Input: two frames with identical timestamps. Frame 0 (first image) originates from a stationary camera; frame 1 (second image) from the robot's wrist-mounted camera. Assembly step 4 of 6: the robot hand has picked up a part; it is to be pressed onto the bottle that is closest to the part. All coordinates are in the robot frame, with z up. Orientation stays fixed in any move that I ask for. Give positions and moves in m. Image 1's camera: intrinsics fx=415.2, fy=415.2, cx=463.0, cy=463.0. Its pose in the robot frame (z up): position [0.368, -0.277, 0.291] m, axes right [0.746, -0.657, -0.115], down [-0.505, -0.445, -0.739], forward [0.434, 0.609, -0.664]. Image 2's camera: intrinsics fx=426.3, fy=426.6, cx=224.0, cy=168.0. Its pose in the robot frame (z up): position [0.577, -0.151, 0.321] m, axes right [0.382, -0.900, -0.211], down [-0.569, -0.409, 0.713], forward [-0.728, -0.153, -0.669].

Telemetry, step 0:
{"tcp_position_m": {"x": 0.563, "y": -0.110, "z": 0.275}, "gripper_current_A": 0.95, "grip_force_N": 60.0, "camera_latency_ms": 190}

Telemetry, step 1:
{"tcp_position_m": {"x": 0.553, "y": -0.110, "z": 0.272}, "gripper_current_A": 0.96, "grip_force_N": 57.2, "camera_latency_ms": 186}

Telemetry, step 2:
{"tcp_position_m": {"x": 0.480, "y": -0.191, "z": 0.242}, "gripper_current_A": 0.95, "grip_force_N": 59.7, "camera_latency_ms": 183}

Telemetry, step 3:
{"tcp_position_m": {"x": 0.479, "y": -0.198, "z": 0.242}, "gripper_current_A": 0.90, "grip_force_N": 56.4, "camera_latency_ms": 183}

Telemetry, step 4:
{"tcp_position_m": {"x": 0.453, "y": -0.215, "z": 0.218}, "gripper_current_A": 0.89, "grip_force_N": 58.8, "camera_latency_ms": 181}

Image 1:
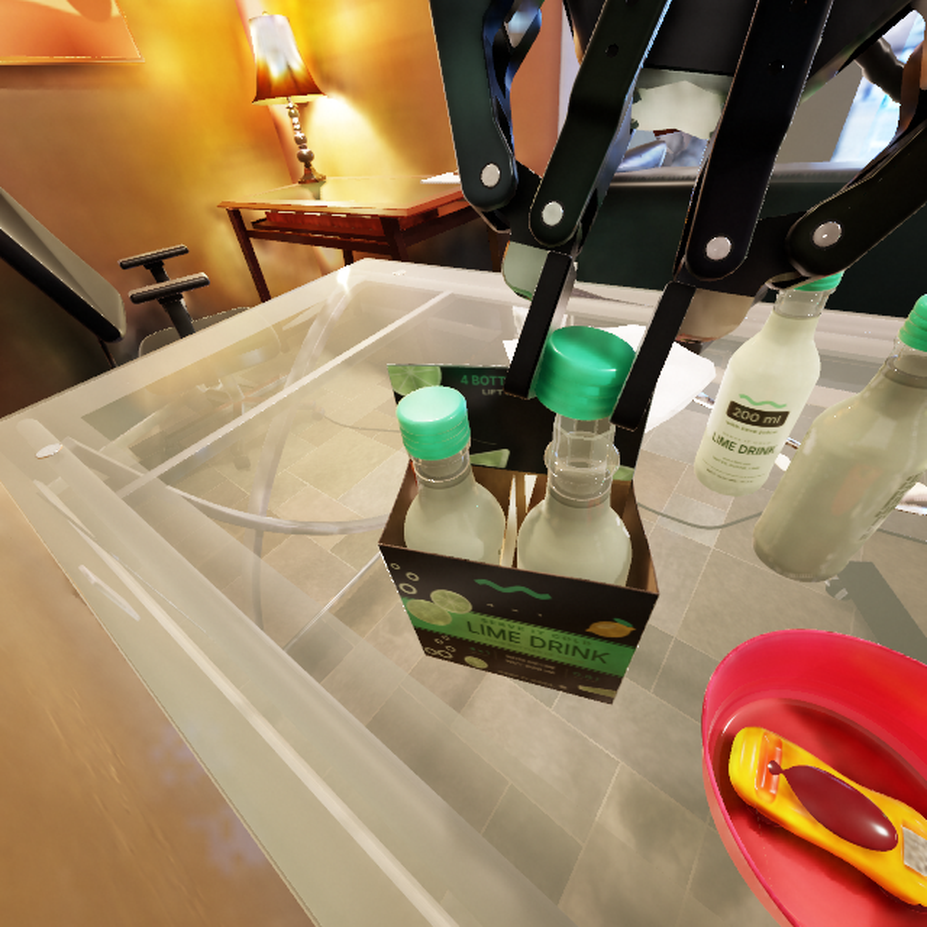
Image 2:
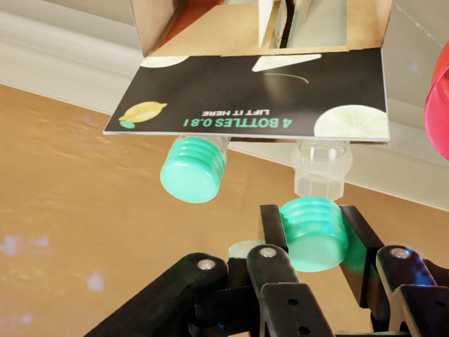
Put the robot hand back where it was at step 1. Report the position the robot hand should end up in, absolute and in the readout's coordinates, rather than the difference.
{"x": 0.553, "y": -0.110, "z": 0.272}

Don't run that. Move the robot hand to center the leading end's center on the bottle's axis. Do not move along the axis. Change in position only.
{"x": 0.005, "y": -0.001, "z": 0.000}
